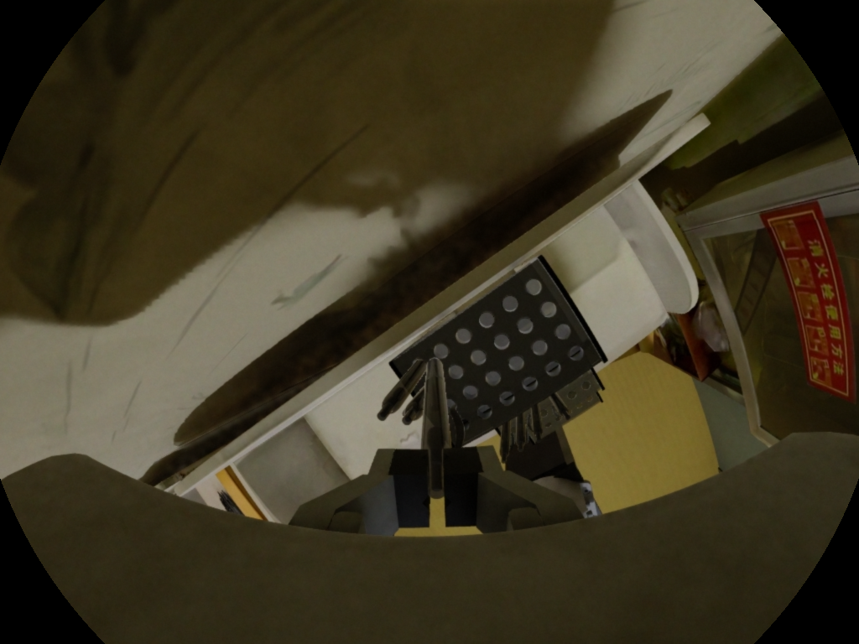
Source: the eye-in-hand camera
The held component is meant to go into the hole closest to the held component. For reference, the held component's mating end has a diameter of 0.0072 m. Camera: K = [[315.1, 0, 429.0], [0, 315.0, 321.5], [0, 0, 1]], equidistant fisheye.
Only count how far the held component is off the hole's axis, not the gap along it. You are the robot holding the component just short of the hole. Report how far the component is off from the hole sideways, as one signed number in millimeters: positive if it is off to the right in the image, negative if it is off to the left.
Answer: -2 mm
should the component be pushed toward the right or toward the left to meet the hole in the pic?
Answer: toward the right
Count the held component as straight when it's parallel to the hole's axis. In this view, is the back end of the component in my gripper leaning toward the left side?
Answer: No
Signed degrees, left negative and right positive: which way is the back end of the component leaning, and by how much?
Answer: +12°
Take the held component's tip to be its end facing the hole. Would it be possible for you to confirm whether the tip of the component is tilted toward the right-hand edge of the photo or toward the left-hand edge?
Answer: It is tilted toward the left-hand edge.
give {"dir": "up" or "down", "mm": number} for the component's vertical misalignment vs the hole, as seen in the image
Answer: {"dir": "down", "mm": 2}
